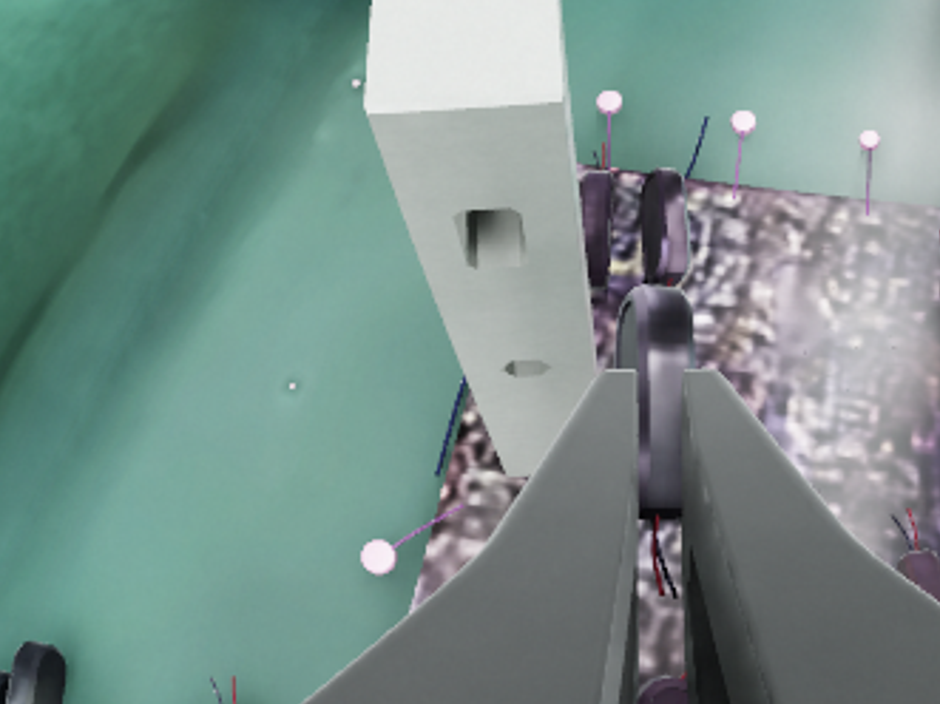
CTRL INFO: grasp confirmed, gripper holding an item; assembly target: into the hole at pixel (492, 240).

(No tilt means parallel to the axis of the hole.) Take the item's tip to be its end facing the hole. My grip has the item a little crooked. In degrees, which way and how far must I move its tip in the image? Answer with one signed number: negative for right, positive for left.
5.4°

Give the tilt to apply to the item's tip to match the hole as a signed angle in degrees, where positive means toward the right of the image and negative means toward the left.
-5.4°

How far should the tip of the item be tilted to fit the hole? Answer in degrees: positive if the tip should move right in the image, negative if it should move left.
-5.4°

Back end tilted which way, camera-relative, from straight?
Away from the camera.

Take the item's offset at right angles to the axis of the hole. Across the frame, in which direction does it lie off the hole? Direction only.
right

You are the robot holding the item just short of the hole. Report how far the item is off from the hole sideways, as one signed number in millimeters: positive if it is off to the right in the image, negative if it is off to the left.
+14.6 mm

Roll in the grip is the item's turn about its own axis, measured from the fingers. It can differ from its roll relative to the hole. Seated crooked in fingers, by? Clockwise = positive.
+13.6°

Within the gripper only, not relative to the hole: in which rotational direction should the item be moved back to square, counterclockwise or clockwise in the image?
Counterclockwise

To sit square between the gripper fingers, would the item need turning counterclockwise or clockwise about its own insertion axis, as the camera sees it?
Counterclockwise

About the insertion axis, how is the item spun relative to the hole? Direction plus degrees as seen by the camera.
CW 13.9°

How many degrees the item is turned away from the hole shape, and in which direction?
13.9° clockwise

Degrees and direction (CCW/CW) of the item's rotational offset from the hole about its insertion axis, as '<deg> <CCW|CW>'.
13.9 CW
